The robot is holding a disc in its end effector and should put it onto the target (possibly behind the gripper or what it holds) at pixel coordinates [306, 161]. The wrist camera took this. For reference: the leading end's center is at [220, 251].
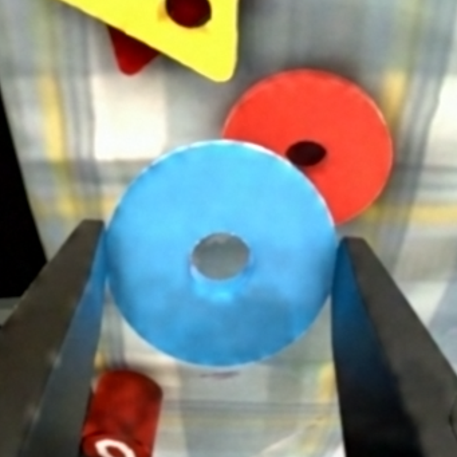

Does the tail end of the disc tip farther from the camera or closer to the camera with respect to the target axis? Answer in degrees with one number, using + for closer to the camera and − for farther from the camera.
+22.6

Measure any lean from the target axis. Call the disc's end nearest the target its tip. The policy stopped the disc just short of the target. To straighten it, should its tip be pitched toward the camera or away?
Its tip should be pitched toward the camera.

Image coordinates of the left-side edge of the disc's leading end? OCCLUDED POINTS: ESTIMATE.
[109, 251]

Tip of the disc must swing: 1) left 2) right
2

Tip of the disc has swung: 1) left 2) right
1

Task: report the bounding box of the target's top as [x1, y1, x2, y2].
[219, 79, 392, 230]

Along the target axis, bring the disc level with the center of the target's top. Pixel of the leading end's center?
[233, 159]

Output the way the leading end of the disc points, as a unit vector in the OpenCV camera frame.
[-0.09, -0.32, 0.94]

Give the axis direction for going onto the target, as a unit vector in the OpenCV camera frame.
[0.05, -0.65, 0.76]

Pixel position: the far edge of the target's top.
[300, 230]

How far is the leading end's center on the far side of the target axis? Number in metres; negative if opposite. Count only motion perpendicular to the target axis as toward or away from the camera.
+0.0003

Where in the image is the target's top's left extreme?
[218, 157]
